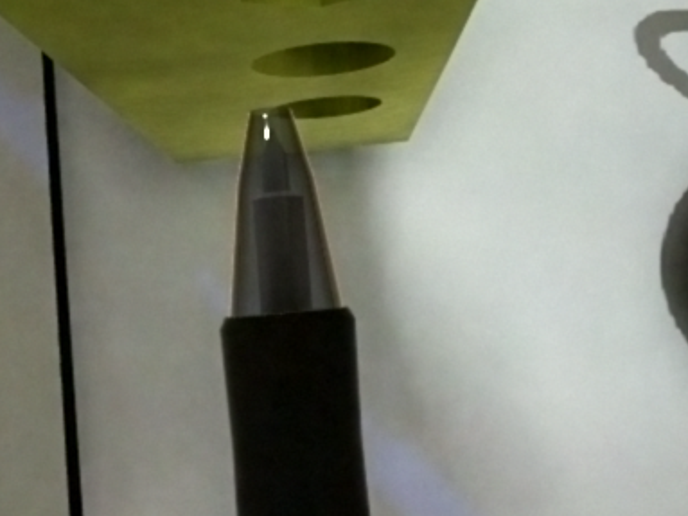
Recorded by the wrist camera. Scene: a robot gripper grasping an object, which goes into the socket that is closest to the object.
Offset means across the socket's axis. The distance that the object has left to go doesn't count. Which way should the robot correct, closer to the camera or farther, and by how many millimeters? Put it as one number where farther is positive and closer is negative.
+3.8 mm
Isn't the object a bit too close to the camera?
Yes
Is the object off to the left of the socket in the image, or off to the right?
It's off to the left.
